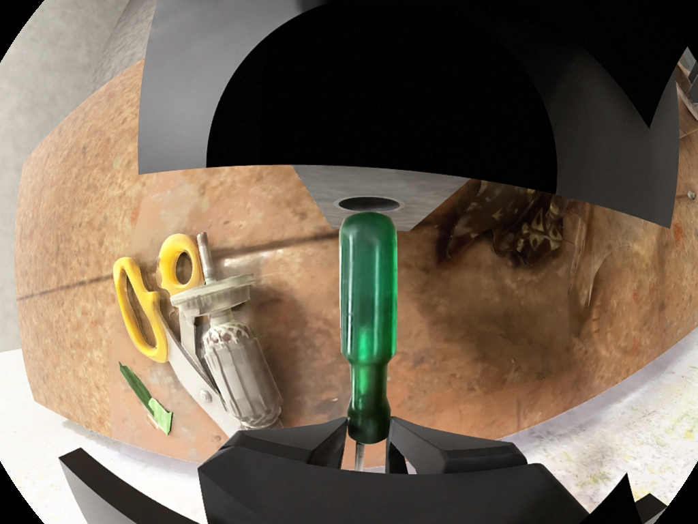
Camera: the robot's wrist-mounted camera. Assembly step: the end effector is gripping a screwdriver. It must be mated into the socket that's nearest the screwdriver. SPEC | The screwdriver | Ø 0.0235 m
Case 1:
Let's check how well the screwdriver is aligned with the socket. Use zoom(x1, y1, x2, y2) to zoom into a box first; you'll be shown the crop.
zoom(240, 150, 500, 410)
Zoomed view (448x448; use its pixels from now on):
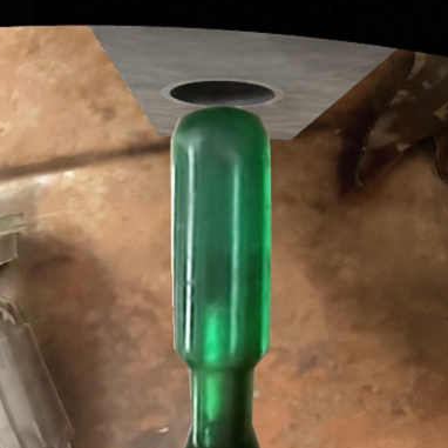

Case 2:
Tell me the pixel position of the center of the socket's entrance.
(222, 94)

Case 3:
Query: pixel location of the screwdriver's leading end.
(219, 108)

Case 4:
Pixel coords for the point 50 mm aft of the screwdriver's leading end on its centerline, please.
(221, 317)

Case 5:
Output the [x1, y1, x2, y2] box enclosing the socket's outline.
[169, 80, 275, 106]

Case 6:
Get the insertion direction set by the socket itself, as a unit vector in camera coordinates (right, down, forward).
[0.03, -1.00, 0.03]

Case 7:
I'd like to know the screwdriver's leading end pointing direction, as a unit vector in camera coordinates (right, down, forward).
[0.00, -1.00, 0.06]

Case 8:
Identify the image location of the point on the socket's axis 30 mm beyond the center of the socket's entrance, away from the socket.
(220, 216)

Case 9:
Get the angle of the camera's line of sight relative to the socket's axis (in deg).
76 degrees

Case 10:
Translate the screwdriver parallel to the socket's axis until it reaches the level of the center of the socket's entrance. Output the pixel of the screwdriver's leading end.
(220, 92)

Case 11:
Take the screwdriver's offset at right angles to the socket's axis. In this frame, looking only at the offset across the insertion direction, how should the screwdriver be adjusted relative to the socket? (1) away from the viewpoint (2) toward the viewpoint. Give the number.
1

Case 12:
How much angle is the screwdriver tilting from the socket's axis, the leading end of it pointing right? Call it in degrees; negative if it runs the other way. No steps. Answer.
-2

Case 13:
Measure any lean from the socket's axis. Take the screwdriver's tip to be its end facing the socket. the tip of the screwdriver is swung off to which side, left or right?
left
